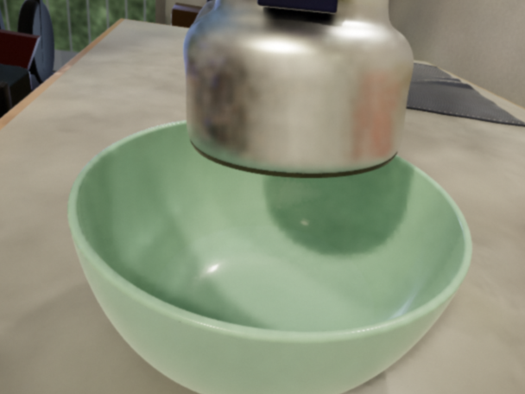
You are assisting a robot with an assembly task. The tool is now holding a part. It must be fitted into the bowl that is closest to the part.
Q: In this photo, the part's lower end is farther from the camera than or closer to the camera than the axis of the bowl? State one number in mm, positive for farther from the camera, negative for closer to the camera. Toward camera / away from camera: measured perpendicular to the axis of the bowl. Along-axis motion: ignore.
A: 1.7
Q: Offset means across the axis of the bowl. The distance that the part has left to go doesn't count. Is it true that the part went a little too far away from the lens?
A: Yes
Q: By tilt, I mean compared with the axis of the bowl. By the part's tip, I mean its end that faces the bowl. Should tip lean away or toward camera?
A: away
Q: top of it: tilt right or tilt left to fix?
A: right
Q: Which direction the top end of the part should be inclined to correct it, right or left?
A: It should be inclined to the right.
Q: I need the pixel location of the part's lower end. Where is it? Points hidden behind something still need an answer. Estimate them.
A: [296, 140]
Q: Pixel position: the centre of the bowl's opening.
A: [286, 182]
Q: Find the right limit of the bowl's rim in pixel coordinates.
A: [456, 209]
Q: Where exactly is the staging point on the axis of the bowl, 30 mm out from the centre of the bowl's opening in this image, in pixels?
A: [298, 114]
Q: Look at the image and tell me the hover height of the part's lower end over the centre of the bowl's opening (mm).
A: 18.8 mm
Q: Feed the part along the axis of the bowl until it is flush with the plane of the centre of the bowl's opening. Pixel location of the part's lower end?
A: [289, 181]
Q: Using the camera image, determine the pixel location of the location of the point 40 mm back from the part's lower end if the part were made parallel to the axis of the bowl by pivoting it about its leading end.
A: [313, 37]
